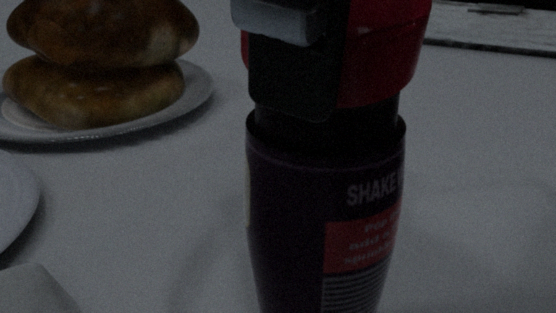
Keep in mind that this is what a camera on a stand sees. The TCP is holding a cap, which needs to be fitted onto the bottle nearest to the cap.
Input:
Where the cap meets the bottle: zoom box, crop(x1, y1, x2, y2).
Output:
crop(200, 0, 460, 260)
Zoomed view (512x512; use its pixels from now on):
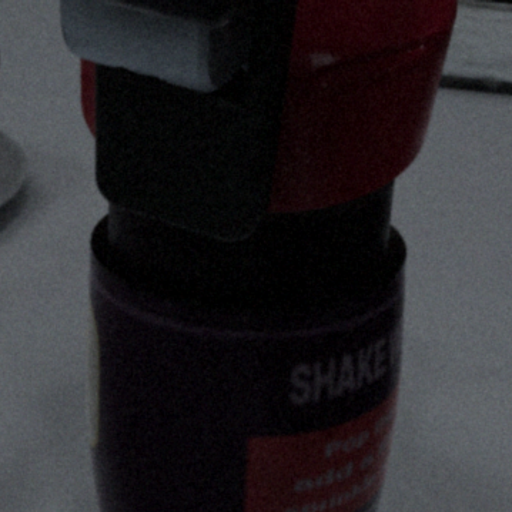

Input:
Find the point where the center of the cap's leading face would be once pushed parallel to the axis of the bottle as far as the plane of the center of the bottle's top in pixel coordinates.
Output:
(250, 167)

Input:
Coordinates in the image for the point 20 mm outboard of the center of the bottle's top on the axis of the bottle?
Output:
(256, 32)

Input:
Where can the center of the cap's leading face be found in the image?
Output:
(253, 101)

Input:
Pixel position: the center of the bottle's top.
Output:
(250, 167)

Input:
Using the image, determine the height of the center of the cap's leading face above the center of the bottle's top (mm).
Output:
10.0 mm

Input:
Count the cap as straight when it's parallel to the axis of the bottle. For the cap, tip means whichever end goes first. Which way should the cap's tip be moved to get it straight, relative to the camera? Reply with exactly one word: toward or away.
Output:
toward

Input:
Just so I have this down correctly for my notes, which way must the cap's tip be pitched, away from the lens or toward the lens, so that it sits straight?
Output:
Toward

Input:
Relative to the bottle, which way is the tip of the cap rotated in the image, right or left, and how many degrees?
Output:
Left, 3.4 degrees

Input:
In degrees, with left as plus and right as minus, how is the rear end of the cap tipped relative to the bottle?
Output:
-3.4°

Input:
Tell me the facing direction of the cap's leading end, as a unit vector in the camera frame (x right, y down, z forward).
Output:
[-0.03, 0.70, 0.71]
